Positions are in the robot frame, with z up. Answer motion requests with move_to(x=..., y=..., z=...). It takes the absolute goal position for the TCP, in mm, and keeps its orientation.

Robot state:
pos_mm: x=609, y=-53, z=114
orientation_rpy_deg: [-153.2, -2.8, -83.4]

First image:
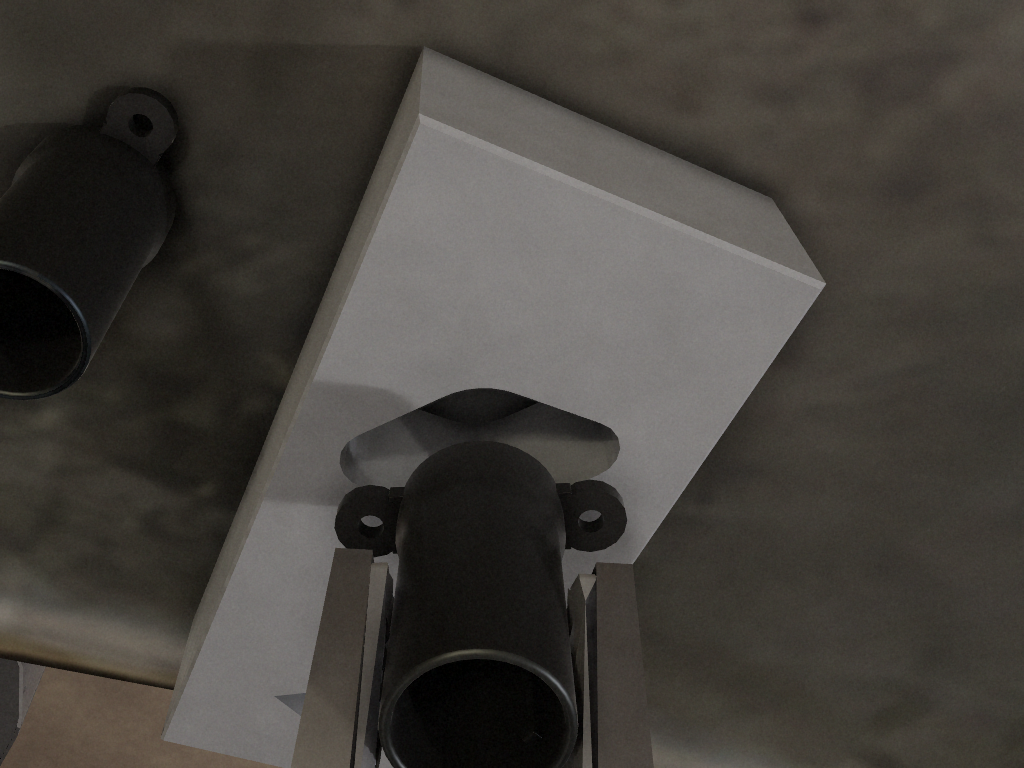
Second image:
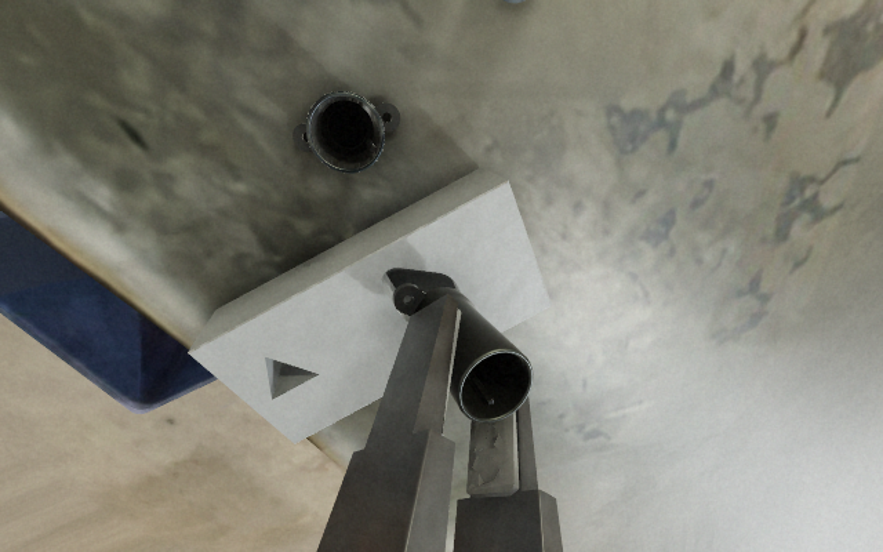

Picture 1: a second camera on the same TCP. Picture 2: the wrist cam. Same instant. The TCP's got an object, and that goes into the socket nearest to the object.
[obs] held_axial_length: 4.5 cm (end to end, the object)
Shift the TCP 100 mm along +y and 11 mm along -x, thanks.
move_to(x=598, y=47, z=114)

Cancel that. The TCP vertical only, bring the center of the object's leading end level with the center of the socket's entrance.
move_to(x=609, y=-53, z=98)
